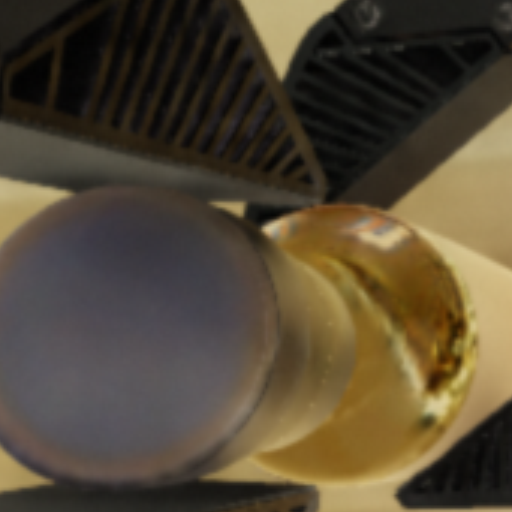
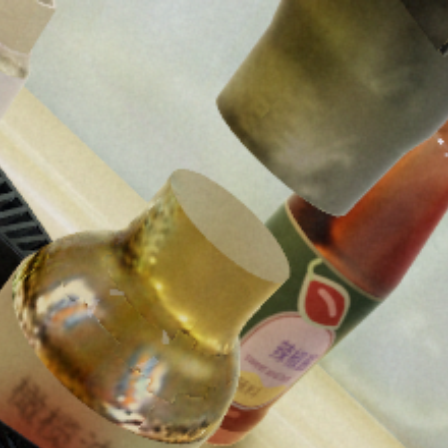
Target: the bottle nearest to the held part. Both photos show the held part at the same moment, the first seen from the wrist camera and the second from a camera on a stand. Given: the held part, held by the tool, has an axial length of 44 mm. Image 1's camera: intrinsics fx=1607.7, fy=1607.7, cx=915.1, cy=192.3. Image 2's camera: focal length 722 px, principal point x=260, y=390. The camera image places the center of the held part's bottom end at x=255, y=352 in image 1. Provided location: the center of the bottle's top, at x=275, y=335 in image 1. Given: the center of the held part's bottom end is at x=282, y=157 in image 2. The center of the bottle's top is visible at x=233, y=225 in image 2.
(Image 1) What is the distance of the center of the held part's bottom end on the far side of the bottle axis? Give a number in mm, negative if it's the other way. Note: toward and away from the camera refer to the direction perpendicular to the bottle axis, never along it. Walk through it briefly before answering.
Image 1: leading end at x=255, y=352, bottle at x=275, y=335
Image 2: leading end at x=282, y=157, bottle at x=233, y=225
Let g be the gap along the axis, d the offset away from image 1's camera, and s the offset downward in image 1
s ≈ 2.6 mm
In image 1 it looks 2.0 mm out along the axis: 0.32 g + 0.95 d - 0.02 s = 2.0
In image 2 it looks 12.8 mm out along the axis: 0.95 g - 0.09 d + 0.31 s = 12.8
Solving: g = 12.4 mm, d = -2.0 mm
=> -2.0
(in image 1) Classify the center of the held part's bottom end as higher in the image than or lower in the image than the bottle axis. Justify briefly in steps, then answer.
Leading end at x=255, y=352, bottle at x=275, y=335
Gap along the axis ≈ 12.5 mm
Pushed straight on, it lands at x=286, y=356
Its miss has a component of 18.6 px down in the image
Scale that way ≈ 7.14 px/mm
Offset = 18.6 / 7.14 = 2.6 mm
=> Lower
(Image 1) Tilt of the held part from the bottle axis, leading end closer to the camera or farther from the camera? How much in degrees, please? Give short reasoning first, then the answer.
If it were straight, the held part would be seen about 19° from end-on
It's seen about 17° from end-on
Its back end leans 19 - 17 = 2° closer to the camera, so its leading end points farther from the camera
=> Farther, 2 degrees
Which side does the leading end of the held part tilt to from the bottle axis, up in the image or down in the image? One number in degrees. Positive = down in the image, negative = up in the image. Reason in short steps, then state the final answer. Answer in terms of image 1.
Leading end at x=255, y=352
30 mm back along its center line: x=172, y=344
If it were straight, that would be at x=165, y=342
The difference has a component of 1.6 px down in the image
At about 8.78 px/mm, that's 1.6 / 8.78 = 0.2 mm
Its back end leans asin(0.2 / 30) = 0° that way
=> 0
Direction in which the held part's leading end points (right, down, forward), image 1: [-0.08, 0.13, 0.99]
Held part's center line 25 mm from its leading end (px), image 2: x=397, y=19
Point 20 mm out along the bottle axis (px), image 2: x=319, y=128
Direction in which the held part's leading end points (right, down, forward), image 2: [-0.64, 0.63, 0.44]
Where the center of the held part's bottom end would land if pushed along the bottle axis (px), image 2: x=231, y=215
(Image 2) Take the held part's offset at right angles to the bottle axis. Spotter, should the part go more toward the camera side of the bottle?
Yes
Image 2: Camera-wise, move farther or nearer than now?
Nearer
